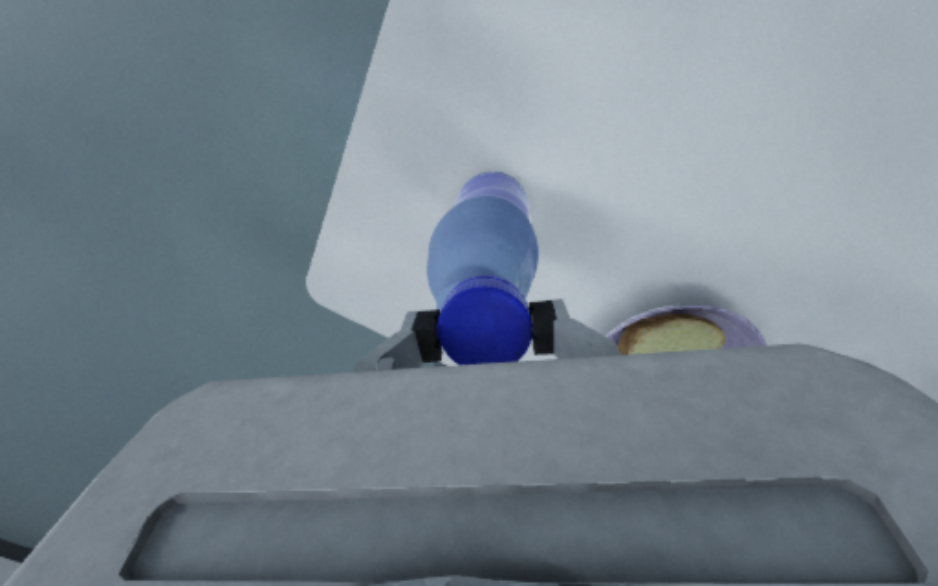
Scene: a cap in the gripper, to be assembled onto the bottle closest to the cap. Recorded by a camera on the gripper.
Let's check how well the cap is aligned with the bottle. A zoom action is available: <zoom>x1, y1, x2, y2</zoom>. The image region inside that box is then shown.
<zoom>380, 240, 570, 430</zoom>
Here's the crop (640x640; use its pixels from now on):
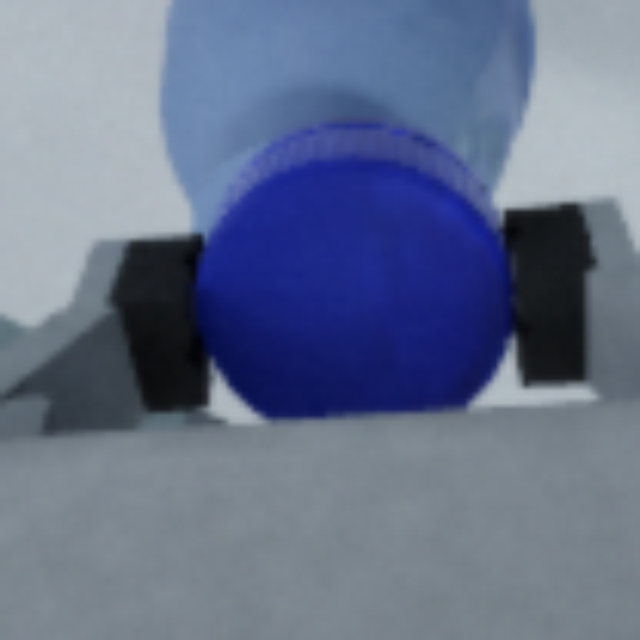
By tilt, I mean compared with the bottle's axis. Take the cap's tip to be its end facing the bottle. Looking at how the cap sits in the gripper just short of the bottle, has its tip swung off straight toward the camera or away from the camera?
Its tip has swung 11° away from the camera.
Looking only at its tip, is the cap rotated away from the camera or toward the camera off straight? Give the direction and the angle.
Away from the camera, 11°
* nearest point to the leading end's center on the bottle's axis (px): (307, 262)
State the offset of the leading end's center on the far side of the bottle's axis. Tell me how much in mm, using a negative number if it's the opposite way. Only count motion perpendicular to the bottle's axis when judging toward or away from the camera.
-2.1
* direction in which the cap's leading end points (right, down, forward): [0.08, -0.30, 0.95]
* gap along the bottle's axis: 4.3 mm
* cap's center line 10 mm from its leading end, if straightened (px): (352, 298)
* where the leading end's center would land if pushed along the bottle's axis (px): (358, 241)
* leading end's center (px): (356, 257)
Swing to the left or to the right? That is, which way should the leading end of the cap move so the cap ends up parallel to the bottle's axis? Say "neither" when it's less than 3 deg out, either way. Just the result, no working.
neither
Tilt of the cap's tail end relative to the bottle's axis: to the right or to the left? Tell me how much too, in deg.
0 deg
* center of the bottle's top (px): (310, 246)
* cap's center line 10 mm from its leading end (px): (354, 285)
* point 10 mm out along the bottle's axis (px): (303, 285)
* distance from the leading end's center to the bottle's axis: 7.0 mm
